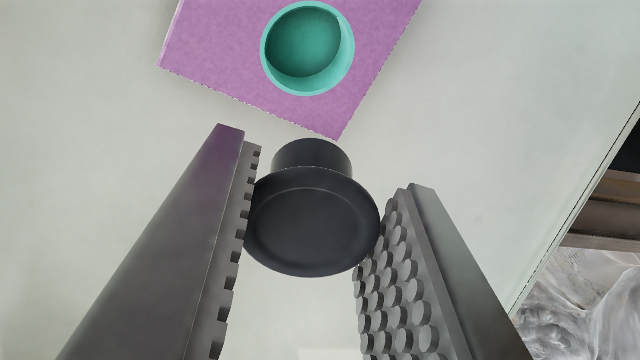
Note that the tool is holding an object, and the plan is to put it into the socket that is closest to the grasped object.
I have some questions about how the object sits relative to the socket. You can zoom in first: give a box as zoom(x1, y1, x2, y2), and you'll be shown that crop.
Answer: zoom(80, 0, 420, 340)
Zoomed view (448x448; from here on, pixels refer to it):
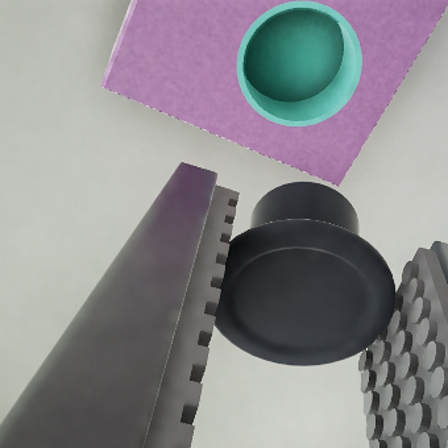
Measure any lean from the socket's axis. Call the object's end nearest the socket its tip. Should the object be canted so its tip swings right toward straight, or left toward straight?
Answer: Left
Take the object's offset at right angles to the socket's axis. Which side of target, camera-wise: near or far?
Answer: Far.
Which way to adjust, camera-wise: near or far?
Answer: Near.
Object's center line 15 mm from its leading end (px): [300, 294]
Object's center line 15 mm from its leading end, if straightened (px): [323, 285]
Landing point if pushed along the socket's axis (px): [277, 141]
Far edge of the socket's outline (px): [319, 116]
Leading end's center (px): [304, 225]
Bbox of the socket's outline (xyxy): [243, 7, 355, 120]
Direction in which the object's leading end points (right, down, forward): [0.02, -0.62, 0.79]
